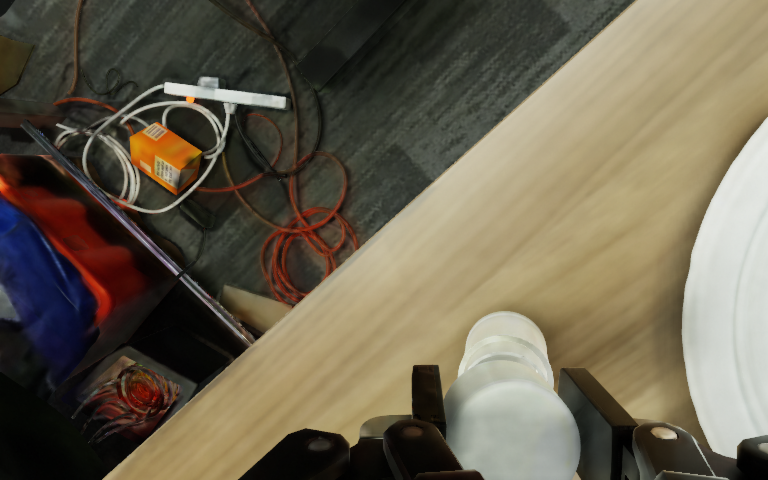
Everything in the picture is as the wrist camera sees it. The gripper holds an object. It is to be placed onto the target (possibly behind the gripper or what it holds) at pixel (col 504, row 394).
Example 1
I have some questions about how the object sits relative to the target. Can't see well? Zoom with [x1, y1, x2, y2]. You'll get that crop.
[360, 230, 610, 480]
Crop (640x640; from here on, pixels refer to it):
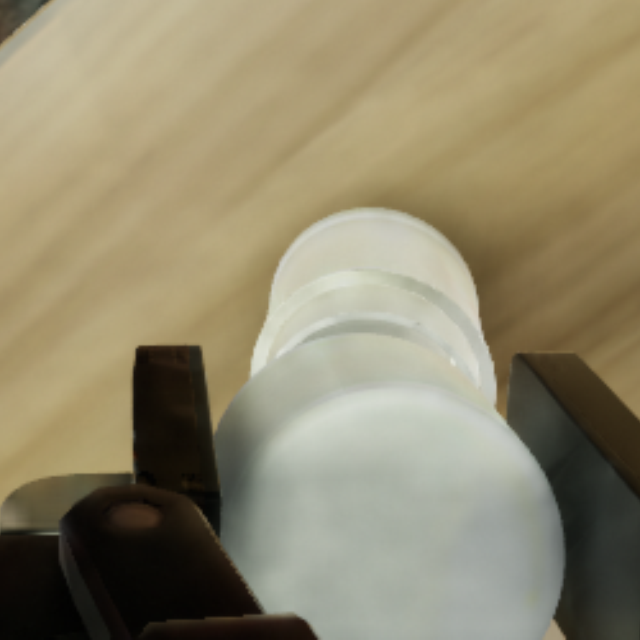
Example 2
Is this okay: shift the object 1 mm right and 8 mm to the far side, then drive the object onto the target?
Not yet. Swing the object's tail end 11° left and 5° to the far side, pivoting on its leading end. Then make that move, and push it straight on.
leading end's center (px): (358, 485)
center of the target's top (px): (370, 421)
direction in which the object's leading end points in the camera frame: [0.01, -0.05, 1.00]
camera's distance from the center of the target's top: 20.9 cm
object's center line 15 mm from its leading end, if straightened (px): (356, 553)
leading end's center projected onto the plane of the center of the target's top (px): (360, 359)
